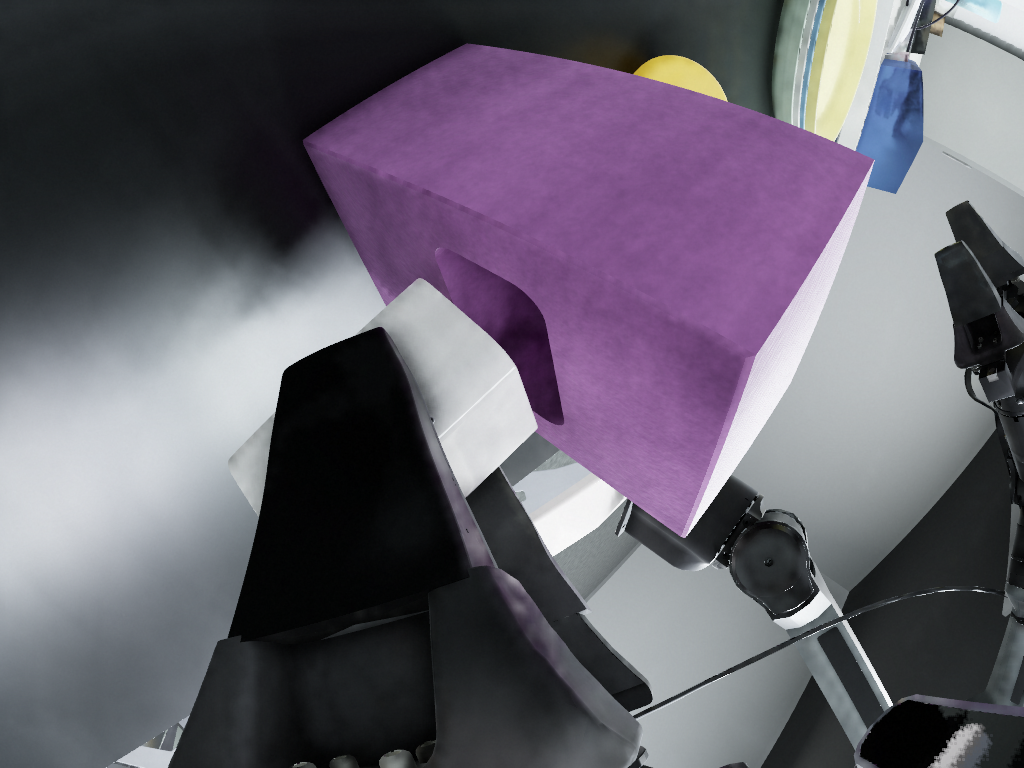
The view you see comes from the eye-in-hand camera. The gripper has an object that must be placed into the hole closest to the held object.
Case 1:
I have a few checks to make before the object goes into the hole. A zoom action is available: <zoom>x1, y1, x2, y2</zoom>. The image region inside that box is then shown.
<zoom>300, 190, 660, 550</zoom>
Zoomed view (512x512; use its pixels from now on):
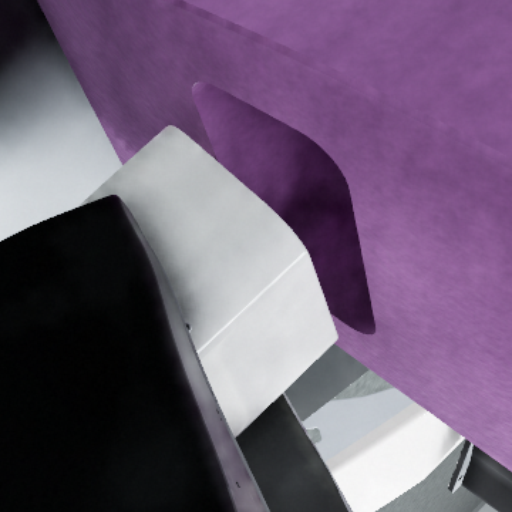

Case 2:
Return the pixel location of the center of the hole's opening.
(290, 220)

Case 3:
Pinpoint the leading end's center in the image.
(262, 242)

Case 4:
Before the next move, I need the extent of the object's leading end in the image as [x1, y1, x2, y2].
[158, 107, 342, 346]

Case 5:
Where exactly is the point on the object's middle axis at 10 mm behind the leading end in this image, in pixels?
(213, 289)

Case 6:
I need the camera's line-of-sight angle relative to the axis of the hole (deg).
70

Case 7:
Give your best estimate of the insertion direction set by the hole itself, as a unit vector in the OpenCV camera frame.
[0.67, -0.68, 0.30]

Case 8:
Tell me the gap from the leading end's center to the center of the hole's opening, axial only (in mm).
5.3

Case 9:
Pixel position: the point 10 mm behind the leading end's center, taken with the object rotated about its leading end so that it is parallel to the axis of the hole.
(214, 288)

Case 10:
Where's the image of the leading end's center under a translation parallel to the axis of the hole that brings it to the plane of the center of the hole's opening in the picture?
(286, 219)

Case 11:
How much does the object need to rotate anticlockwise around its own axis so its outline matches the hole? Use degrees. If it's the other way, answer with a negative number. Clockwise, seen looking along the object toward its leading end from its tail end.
9

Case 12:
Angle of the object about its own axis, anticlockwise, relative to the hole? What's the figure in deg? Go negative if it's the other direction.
-9

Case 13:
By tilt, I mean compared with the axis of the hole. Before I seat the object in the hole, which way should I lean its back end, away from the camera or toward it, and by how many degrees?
Toward the camera, by 9 degrees.

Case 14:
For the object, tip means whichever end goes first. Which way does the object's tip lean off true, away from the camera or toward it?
Toward

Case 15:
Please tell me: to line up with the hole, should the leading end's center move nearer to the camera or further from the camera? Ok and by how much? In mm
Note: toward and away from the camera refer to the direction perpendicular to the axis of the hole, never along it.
0.5 mm nearer

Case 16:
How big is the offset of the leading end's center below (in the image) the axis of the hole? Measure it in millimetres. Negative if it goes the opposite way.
-0.5

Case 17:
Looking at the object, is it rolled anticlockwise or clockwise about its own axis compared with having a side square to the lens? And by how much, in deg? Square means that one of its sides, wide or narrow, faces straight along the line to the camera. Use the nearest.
25° anticlockwise
